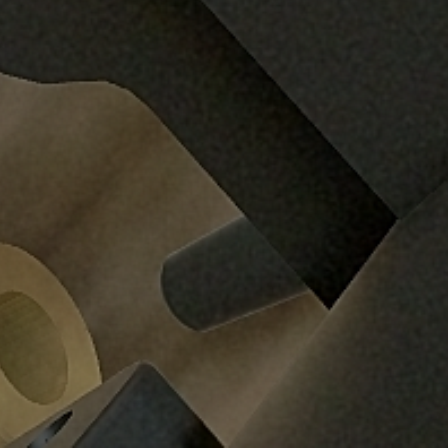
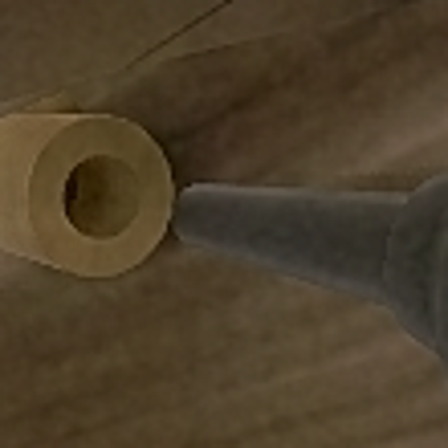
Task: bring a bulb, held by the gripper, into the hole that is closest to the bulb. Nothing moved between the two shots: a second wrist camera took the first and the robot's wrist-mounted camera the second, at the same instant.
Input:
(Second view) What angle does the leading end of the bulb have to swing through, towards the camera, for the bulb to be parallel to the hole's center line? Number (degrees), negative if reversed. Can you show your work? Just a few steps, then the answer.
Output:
If it were straight, the bulb would be seen about 29° from end-on
It's seen about 33° from end-on
Its back end leans 33 - 29 = 4° farther from the camera, so its leading end points closer to the camera
So: -4

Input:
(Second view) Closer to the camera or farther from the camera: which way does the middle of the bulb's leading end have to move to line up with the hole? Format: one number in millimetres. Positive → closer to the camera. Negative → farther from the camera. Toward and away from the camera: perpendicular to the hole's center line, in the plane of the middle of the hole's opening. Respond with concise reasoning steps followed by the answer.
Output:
The second view: leading end at [193, 214], hole at [102, 196]
The first view: leading end at [178, 297], hole at [28, 347]
Let g be the gap along the axis, d the offset away from the second view's camera, and s the offset downward in the second view
s ≈ 0.2 mm
In the second view it looks 9.8 mm out along the axis: 0.41 g + 0.91 d = 9.8
In the first view it looks 12.5 mm out along the axis: 0.82 g + 0.55 d - 0.16 s = 12.5
Solving: g = 11.6 mm, d = 5.6 mm
So: 5.6

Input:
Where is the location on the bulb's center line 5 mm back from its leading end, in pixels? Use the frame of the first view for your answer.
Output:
[229, 273]

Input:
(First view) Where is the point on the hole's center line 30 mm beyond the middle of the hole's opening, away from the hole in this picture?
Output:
[327, 198]

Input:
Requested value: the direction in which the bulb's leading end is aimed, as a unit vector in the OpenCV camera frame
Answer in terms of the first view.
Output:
[-0.76, 0.49, 0.43]

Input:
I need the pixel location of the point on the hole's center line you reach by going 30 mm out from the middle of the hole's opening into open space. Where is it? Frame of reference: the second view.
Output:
[238, 220]

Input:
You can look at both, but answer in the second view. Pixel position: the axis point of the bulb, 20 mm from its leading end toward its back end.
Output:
[311, 233]

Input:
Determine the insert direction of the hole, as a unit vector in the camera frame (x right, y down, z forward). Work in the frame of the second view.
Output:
[-0.48, -0.11, 0.87]

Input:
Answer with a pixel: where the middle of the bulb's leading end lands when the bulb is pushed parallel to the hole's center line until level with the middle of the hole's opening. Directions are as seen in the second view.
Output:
[144, 206]

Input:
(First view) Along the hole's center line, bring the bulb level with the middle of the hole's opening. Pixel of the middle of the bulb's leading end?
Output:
[70, 350]

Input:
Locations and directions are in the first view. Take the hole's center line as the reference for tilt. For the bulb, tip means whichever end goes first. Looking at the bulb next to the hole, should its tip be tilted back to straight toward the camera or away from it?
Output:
Its tip should be tilted back away from the camera.
